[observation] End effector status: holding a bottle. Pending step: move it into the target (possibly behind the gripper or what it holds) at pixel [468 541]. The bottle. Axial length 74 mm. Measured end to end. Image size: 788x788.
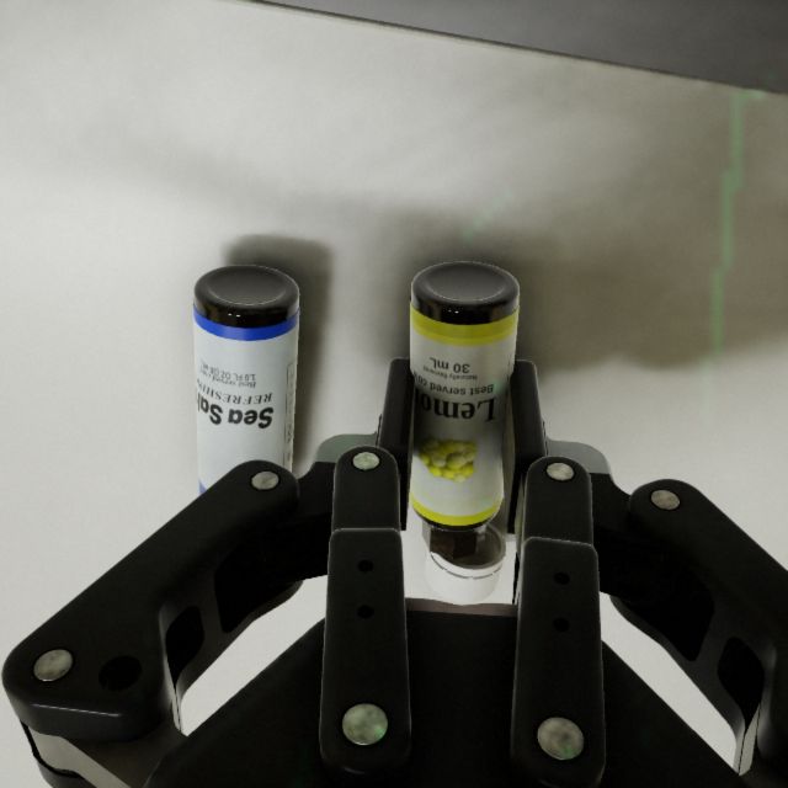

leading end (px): (453, 537)
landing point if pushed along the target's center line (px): (452, 543)
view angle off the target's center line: 47°
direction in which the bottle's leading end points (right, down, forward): [0.01, 0.83, 0.55]

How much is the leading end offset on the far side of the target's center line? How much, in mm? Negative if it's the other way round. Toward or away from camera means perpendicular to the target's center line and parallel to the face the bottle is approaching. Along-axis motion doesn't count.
-2.2

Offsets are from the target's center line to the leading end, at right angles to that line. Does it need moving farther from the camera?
Yes.

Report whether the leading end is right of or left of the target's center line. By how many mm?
left, 4.1 mm

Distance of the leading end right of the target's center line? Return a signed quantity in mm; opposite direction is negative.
-4.1

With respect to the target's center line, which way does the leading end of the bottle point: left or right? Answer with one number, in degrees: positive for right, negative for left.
+7
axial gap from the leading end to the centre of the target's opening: 2.4 mm
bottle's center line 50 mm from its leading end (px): (460, 377)
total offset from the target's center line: 4.7 mm
